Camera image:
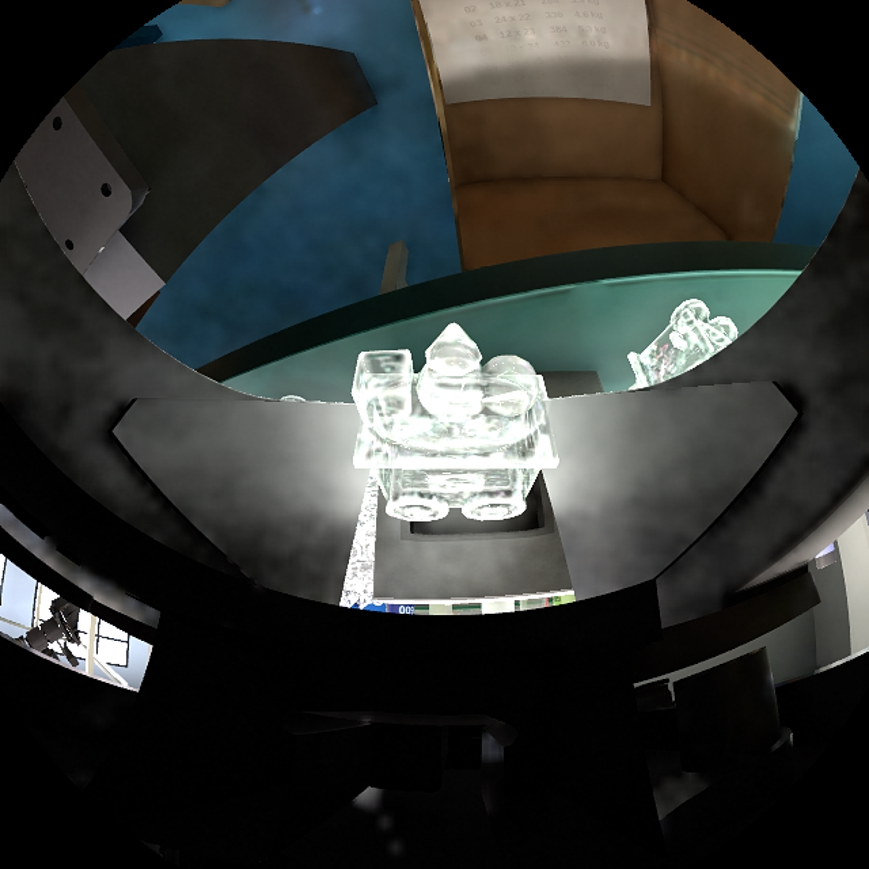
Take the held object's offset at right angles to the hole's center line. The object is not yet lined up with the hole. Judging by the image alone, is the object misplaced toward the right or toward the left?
Toward the left
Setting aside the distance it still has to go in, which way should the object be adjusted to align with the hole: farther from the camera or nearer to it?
Nearer
